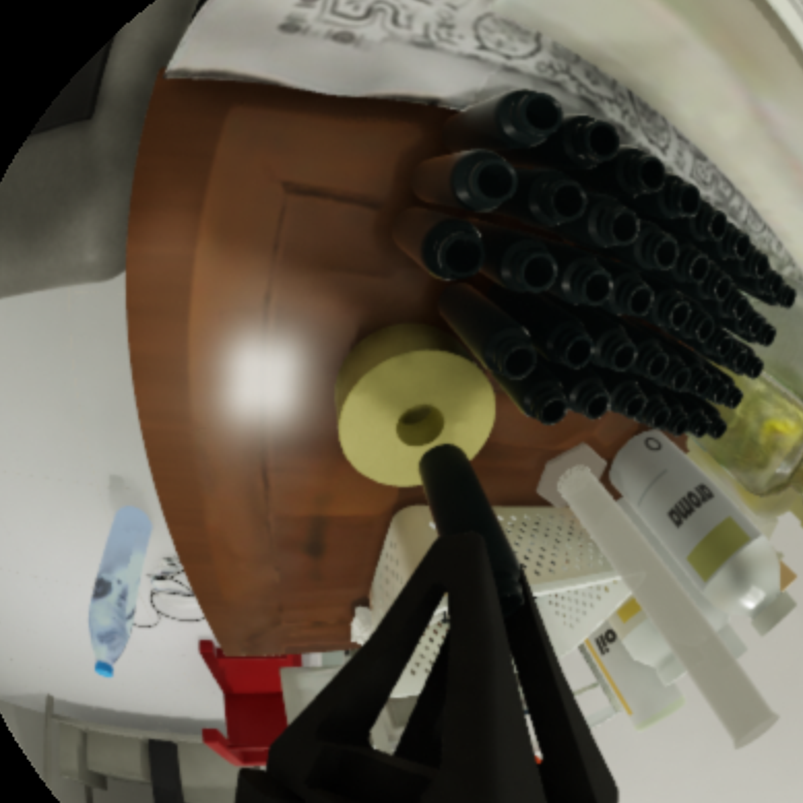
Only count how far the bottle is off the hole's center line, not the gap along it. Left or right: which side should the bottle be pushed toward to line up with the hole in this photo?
left
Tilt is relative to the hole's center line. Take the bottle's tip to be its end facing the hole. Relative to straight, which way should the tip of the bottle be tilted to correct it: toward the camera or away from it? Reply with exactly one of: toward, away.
toward
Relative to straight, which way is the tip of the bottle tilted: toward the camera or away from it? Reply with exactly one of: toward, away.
away
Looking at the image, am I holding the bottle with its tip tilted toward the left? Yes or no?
No
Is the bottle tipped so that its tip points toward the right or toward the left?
Its tip points toward the right.
